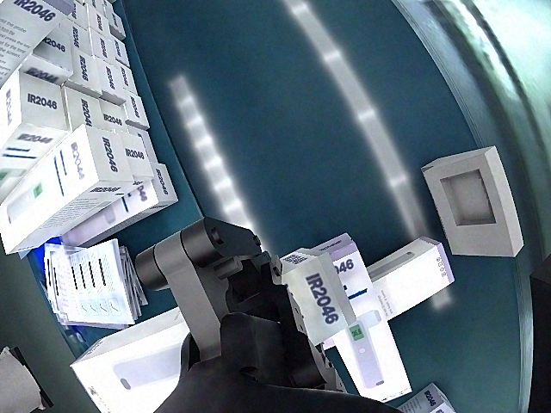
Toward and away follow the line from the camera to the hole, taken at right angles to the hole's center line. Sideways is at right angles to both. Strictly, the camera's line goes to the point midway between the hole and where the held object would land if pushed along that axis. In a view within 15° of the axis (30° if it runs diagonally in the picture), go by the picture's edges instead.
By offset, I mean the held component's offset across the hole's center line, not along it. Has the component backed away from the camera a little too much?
Yes

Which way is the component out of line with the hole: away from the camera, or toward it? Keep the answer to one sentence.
It is out of line away from the camera.

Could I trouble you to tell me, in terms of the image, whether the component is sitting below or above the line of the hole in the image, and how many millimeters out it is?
Above, 9 mm

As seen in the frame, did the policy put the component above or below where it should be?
Above
